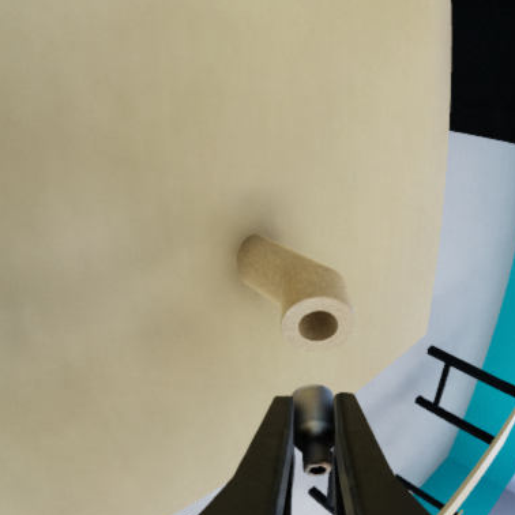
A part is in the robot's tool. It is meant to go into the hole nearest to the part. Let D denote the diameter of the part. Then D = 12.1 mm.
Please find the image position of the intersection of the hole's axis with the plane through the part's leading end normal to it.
(325, 391)

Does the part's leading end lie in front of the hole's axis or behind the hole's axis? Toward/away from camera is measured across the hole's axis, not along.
Behind

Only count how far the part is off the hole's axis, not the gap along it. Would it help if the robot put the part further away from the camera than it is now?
No

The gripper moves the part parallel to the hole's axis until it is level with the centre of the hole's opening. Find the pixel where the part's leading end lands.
(306, 331)

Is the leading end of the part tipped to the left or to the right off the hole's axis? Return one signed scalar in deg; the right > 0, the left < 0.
0

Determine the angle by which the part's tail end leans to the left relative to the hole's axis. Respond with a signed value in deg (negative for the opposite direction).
0

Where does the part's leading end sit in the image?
(311, 396)

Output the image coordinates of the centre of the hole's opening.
(318, 326)

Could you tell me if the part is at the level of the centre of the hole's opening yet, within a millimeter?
No

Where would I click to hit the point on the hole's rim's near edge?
(316, 310)

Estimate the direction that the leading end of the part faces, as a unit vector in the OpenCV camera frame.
[-0.07, -0.47, 0.88]

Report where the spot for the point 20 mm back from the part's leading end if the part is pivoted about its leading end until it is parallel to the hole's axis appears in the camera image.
(316, 458)

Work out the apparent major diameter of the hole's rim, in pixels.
40 px

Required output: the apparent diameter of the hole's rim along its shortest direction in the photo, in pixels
30 px

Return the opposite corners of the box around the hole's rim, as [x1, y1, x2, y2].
[298, 310, 338, 341]

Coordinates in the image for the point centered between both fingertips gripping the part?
(314, 407)

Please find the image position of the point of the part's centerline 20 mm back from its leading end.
(316, 458)

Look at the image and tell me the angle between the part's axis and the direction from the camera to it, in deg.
52°
